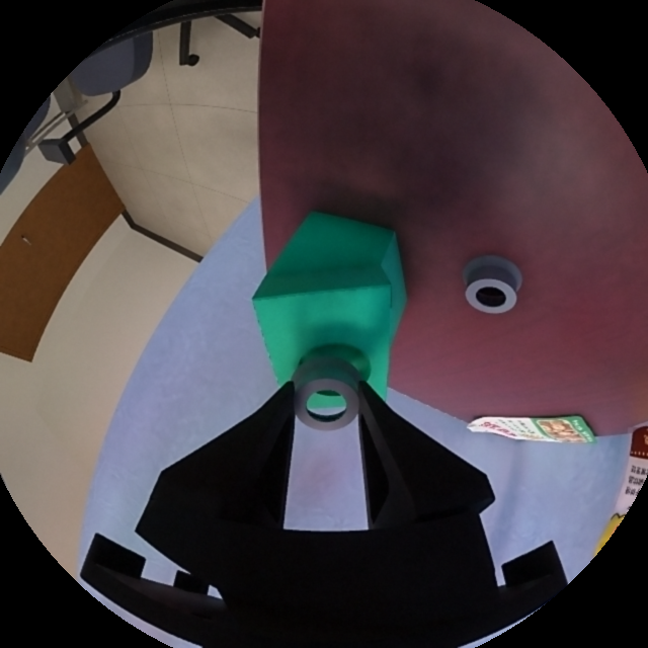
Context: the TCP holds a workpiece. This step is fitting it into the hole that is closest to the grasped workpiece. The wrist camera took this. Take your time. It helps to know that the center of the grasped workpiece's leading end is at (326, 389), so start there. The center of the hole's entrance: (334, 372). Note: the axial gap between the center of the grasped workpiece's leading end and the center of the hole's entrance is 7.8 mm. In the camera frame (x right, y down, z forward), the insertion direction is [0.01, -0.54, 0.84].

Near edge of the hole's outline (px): (334, 342)
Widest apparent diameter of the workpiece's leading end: 74 px
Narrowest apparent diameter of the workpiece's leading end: 61 px
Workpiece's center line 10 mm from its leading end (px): (326, 400)
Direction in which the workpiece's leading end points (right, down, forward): [0.02, -0.31, 0.95]
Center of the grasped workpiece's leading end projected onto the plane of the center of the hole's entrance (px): (326, 378)

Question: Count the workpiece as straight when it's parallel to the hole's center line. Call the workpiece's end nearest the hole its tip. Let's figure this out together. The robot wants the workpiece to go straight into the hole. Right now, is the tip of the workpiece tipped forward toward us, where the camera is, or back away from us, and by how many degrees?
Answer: Back away from us, 15 degrees.

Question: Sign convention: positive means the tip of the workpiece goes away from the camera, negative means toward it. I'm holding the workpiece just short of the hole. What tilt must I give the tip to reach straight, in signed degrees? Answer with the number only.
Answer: -15

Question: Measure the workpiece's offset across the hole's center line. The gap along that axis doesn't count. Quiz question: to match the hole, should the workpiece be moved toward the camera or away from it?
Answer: Toward it

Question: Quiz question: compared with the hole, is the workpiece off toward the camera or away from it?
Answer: Away from it
